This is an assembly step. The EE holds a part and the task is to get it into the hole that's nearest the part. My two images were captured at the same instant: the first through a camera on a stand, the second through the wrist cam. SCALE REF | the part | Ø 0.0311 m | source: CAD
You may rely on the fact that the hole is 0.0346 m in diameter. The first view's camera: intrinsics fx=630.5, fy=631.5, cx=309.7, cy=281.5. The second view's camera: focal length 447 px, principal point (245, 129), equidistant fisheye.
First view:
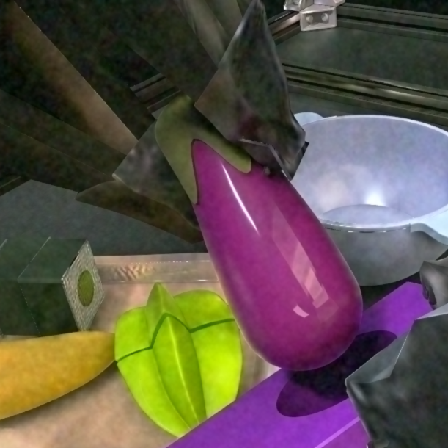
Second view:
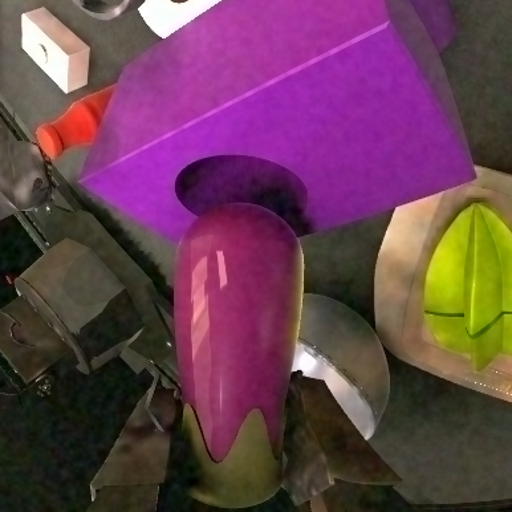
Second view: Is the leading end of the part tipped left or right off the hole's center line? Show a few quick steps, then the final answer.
Leading end at (241, 206)
50 mm back along its center line: (233, 407)
If it were straight, that would be at (217, 406)
The difference has a component of 16.8 px right
At about 4.64 px/mm, that's 16.8 / 4.64 = 3.6 mm
Its rear end leans asin(3.6 / 50) = 4° that way, so its leading end points left
Answer: Left
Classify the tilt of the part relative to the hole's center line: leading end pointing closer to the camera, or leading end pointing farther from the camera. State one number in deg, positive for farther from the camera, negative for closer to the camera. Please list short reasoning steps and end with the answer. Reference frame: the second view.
If it were straight, the part would be seen about 58° from end-on
It's seen about 70° from end-on
Its rear end leans 70 - 58 = 12° farther from the camera, so its leading end points closer to the camera
Answer: -12
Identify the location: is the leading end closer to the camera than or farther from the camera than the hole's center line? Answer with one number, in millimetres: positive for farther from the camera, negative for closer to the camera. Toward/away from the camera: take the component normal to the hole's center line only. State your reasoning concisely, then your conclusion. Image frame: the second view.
The second view: leading end at (241, 206), hole at (240, 196)
The first view: leading end at (329, 362), hole at (336, 371)
Let g be the gap along the axis, d the offset away from the second view's camera, and s the offset to the right in the second view
s ≈ 0.5 mm
In the second view it looks 2.3 mm out along the axis: 0.84 g + 0.54 d = 2.3
In the first view it looks -0.4 mm across the axis (right is positive): 0.56 d - 0.83 s = -0.4
Solving: g = 2.7 mm, d = 0.0 mm
Answer: 0.0
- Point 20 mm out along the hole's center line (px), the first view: (295, 304)
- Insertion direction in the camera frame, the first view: [0.50, 0.83, 0.23]
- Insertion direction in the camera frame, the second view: [0.09, -0.74, 0.66]
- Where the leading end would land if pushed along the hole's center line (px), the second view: (242, 197)
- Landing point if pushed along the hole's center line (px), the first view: (334, 371)
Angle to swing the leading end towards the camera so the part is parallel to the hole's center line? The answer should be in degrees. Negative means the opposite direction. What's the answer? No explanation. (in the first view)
-12
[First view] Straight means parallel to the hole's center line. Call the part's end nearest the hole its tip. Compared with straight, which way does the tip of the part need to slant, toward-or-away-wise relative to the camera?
Away from the camera
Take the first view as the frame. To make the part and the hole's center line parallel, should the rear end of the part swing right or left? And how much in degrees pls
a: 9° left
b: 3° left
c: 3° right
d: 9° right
b
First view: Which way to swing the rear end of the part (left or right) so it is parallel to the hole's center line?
Left
